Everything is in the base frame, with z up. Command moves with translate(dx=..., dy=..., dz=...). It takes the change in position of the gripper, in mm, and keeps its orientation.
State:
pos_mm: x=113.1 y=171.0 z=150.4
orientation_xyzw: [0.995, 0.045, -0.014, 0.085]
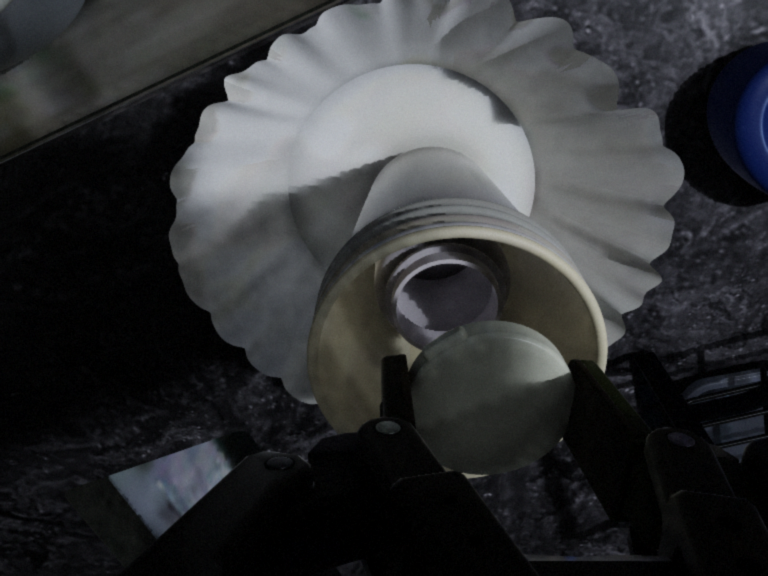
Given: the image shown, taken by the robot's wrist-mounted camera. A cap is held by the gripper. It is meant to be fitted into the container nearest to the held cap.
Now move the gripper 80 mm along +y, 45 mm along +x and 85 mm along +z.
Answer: translate(dx=45.0, dy=80.0, dz=85.0)

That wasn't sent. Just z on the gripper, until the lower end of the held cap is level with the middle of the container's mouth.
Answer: translate(dx=0.0, dy=0.0, dz=-15.7)
